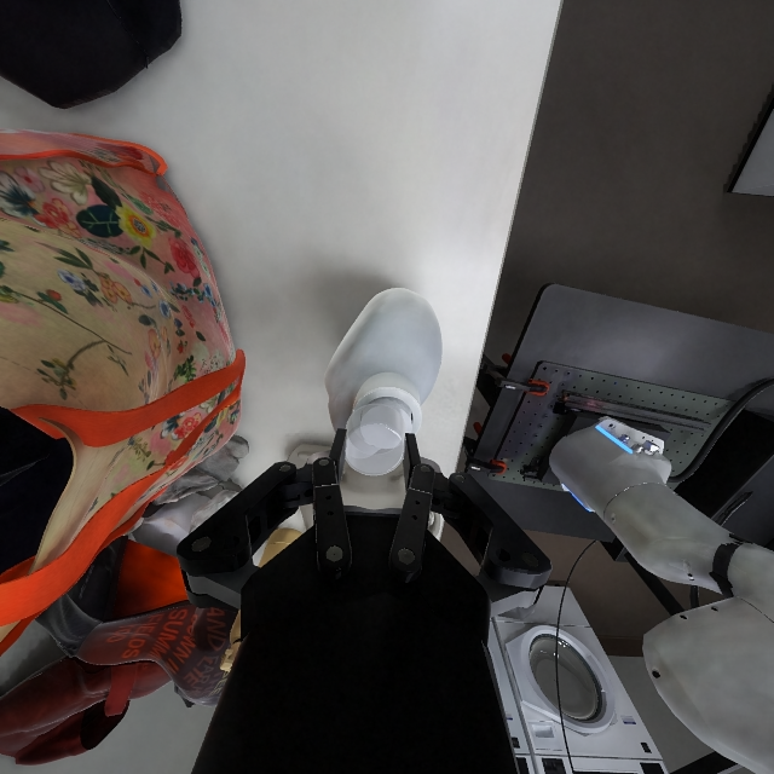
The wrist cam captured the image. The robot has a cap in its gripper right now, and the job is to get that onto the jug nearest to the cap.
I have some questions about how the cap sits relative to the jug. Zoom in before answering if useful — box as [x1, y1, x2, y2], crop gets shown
[300, 340, 430, 470]
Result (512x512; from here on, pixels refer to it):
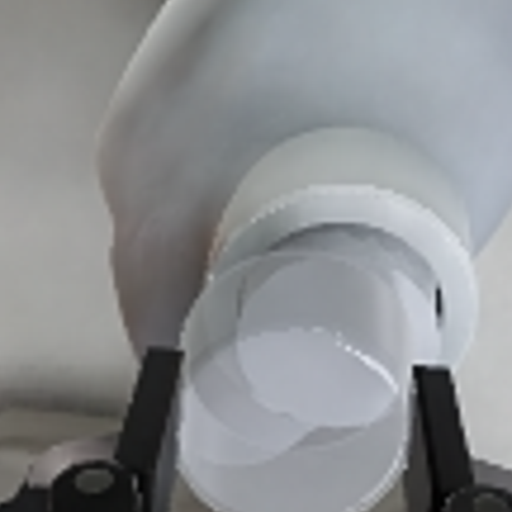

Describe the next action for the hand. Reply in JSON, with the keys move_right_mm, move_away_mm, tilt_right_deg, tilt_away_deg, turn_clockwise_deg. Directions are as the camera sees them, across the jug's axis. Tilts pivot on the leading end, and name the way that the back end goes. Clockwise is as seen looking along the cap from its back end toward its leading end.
{"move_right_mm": 7.8, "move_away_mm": -0.2, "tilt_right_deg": -1, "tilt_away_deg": 2, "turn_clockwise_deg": 0}

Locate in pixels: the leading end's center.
[297, 354]

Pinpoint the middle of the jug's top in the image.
[338, 345]

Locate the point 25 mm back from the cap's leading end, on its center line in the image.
[293, 430]

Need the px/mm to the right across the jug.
5.1

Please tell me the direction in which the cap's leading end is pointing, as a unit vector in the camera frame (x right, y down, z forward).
[-0.01, -0.39, 0.92]

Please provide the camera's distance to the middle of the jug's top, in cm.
21.8 cm

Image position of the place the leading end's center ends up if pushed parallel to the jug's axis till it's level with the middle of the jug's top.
[298, 344]

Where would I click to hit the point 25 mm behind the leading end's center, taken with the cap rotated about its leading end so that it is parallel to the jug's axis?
[291, 436]
